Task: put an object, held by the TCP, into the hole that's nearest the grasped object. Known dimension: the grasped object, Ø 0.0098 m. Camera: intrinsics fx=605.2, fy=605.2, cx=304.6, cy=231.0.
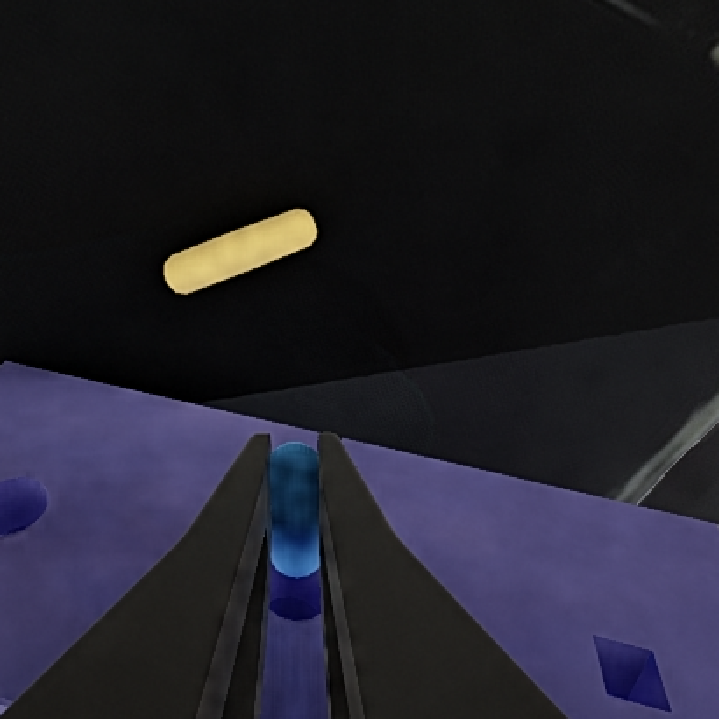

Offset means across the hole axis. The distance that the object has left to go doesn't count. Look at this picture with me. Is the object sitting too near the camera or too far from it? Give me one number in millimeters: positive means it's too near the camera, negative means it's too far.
+3.0 mm
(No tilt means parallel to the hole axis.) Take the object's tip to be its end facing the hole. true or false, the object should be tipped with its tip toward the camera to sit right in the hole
true
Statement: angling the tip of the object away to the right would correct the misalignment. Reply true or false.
false
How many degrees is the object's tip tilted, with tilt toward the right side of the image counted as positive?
7°
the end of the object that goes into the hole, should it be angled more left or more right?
left
